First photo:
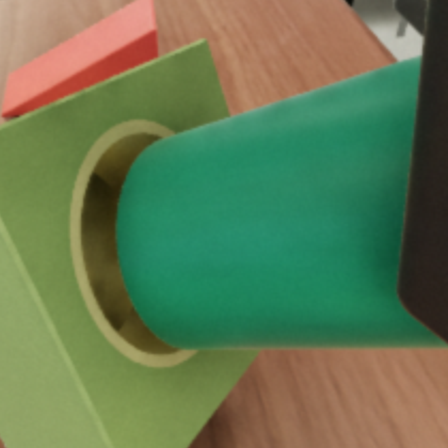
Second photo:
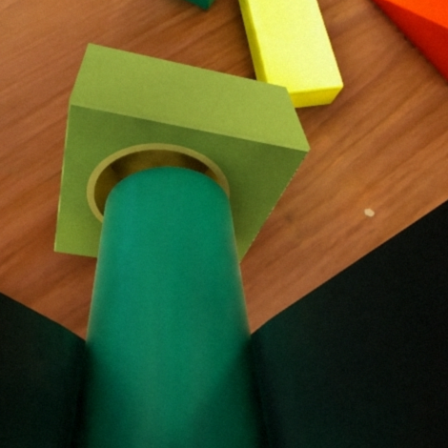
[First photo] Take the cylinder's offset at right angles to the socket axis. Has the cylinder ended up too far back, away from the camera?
Yes
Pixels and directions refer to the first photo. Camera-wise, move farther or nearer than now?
Nearer
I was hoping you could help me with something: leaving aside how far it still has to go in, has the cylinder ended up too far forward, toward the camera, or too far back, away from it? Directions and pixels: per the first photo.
back
